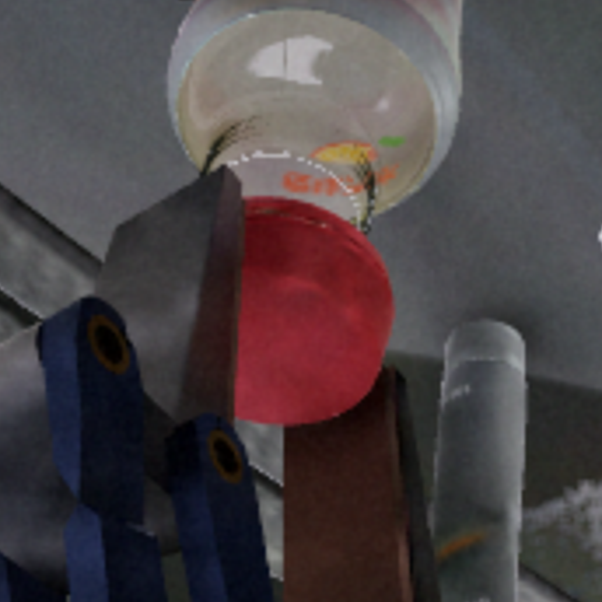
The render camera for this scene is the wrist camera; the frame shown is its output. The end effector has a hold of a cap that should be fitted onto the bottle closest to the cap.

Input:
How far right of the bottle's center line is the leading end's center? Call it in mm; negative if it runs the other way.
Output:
2.2
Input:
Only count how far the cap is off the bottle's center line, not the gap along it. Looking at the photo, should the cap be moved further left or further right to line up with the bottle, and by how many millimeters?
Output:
Further left, 2.2 mm
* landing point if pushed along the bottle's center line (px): (290, 232)
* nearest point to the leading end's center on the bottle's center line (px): (269, 263)
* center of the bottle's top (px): (280, 219)
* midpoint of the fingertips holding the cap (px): (268, 312)
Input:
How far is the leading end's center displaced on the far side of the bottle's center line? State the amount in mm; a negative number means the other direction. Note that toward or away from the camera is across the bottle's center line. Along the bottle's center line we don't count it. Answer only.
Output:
2.6
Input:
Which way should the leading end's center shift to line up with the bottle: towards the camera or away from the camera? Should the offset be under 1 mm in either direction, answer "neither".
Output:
towards
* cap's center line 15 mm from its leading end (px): (265, 342)
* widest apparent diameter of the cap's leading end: 221 px
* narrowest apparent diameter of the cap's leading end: 157 px
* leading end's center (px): (280, 277)
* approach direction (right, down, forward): [0.12, -0.64, 0.76]
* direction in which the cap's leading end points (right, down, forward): [0.12, -0.65, 0.75]
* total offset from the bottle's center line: 3.4 mm
